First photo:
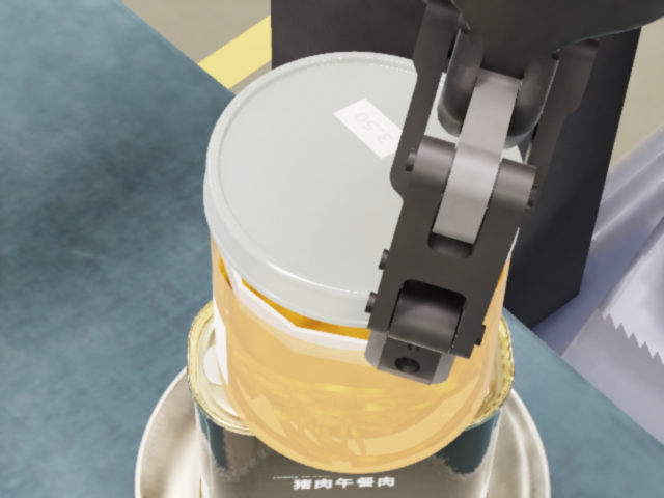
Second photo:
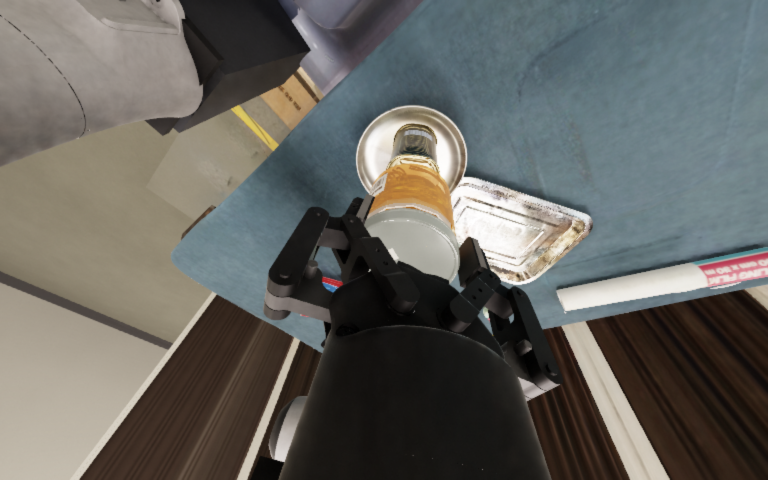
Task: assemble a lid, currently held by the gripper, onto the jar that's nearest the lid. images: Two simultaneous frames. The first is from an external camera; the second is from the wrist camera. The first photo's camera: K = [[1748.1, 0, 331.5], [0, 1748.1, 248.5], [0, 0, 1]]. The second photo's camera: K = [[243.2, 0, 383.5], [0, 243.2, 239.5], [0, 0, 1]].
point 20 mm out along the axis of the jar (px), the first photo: [364, 180]
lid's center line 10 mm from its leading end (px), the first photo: [365, 174]
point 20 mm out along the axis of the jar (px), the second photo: [404, 260]
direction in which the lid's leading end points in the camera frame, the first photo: [-0.08, 0.60, 0.79]
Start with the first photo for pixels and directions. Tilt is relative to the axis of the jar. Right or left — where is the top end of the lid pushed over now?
It is pushed over to the right.
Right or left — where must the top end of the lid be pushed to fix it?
It must be pushed to the left.
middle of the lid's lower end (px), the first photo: [362, 197]
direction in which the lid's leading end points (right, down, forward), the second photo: [0.14, -0.62, 0.77]
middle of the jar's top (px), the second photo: [405, 243]
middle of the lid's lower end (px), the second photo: [404, 253]
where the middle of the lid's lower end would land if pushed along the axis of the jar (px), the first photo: [360, 224]
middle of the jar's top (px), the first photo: [361, 225]
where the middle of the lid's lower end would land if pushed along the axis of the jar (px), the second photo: [405, 243]
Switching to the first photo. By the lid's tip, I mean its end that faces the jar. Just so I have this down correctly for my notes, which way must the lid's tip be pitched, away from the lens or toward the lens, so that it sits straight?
Away
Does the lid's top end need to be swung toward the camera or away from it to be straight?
The top end needs to be swung toward the camera.
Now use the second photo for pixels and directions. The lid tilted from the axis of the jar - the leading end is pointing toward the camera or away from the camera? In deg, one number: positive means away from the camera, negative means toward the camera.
4
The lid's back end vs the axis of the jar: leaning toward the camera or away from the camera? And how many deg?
4° toward
